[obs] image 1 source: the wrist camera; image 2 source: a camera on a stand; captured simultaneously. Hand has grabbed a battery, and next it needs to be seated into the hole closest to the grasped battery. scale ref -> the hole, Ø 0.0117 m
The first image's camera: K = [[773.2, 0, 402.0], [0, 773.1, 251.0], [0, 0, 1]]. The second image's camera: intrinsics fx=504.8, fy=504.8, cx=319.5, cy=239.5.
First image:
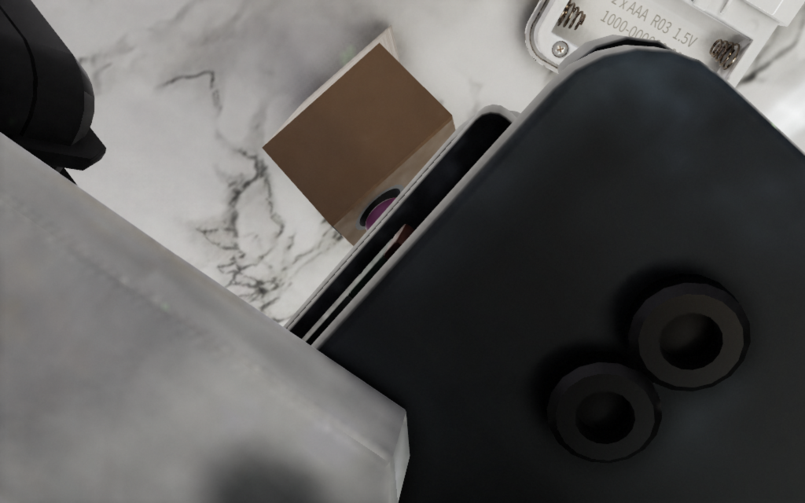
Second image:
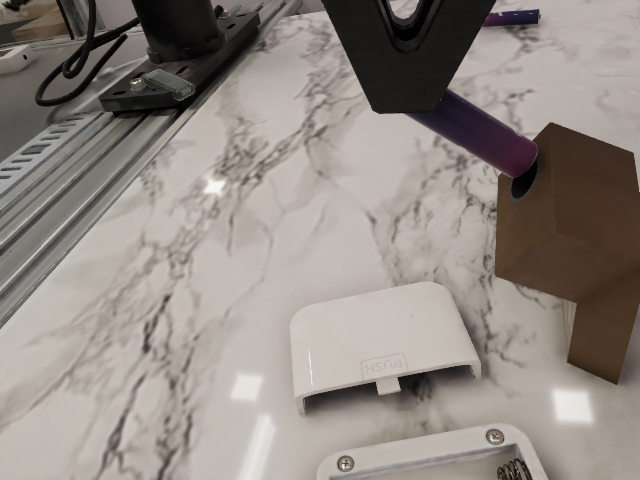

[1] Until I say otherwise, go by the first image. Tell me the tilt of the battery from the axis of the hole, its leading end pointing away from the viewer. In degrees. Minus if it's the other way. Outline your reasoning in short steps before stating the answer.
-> Leading end at (383, 213)
10 mm back along its center line: (410, 245)
If it were straight, that would be at (413, 246)
The difference has a component of 2.6 px toward the viewer
At about 1.29 px/mm, that's 2.6 / 1.29 = 2.0 mm
Its back end leans asin(2.0 / 10) = 12° that way, so its leading end points away from the viewer
Final answer: 12

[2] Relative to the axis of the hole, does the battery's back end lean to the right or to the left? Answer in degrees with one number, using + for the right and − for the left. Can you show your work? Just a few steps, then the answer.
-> Leading end at (383, 213)
10 mm back along its center line: (410, 245)
If it were straight, that would be at (413, 246)
The difference has a component of 1.7 px to the left
At about 4.78 px/mm, that's 1.7 / 4.78 = 0.4 mm
Its back end leans asin(0.4 / 10) = 2° that way, so its leading end points to the right
Final answer: -2

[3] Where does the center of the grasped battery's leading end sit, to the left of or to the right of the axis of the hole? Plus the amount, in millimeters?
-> 0.4 mm left

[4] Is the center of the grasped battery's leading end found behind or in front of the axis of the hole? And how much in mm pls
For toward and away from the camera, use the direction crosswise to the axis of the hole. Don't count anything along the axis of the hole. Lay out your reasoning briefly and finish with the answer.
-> The first image: leading end at (383, 213), hole at (380, 207)
The second image: leading end at (523, 161), hole at (523, 177)
Let g be the gap along the axis, d the offset away from the first image's camera, and s the offset to the right in the first image
s ≈ -0.4 mm
In the first image it looks 1.4 mm out along the axis: 0.94 g + 0.33 d = 1.4
In the second image it looks -3.8 mm across the axis (down is positive): 0.74 d + 0.67 s = -3.8
Solving: g = 3.2 mm, d = -4.8 mm
Final answer: 4.8 mm in front
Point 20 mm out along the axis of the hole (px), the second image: (454, 152)
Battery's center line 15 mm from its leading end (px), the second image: (477, 132)
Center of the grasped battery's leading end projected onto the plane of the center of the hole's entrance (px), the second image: (535, 165)
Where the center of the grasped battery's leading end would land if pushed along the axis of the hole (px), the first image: (373, 203)

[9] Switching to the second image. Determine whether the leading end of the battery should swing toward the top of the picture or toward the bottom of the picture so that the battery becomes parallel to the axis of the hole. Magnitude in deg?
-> 10 degrees up

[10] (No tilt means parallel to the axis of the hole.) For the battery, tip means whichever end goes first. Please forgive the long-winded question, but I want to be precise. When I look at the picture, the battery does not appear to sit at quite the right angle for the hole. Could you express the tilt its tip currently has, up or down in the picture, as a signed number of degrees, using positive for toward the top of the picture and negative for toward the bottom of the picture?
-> -10°
